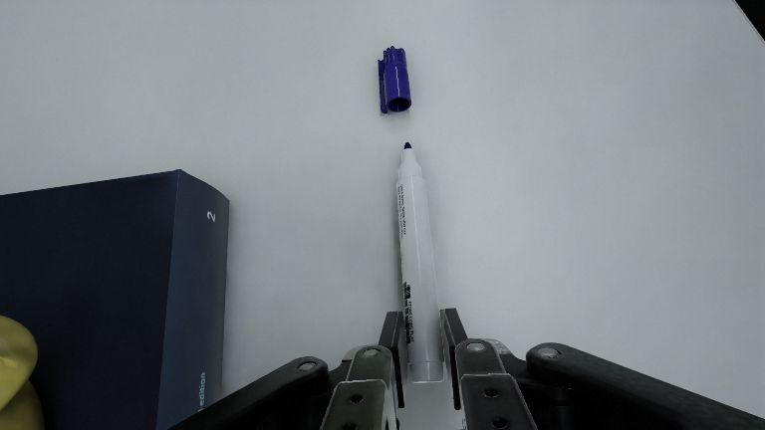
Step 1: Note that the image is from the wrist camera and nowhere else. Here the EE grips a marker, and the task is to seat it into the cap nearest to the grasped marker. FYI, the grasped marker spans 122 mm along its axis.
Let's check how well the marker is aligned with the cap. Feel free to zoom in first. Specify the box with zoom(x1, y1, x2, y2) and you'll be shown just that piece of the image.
zoom(350, 50, 490, 190)
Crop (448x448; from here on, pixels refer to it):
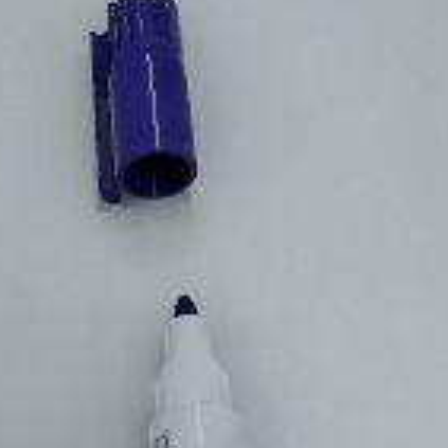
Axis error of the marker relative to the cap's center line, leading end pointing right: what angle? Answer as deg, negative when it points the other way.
1
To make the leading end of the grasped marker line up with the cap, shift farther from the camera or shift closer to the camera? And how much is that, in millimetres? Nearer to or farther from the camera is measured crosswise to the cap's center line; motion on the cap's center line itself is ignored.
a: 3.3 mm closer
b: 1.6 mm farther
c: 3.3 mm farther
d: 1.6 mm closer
c
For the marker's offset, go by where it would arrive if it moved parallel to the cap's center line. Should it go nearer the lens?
No
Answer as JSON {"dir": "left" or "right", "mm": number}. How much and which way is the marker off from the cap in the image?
{"dir": "right", "mm": 2.7}
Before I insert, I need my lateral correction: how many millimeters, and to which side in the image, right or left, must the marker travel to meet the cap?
2.7 mm, left
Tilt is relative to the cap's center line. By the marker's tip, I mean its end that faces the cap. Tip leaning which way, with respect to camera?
Away from the camera.
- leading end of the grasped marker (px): (184, 295)
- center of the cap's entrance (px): (157, 175)
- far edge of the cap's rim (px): (159, 196)
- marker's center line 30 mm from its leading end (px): (196, 435)
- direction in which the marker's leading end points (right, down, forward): [-0.03, -0.87, 0.49]
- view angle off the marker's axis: 49°
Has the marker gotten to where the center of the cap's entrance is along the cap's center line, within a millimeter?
no
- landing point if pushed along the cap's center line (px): (170, 162)
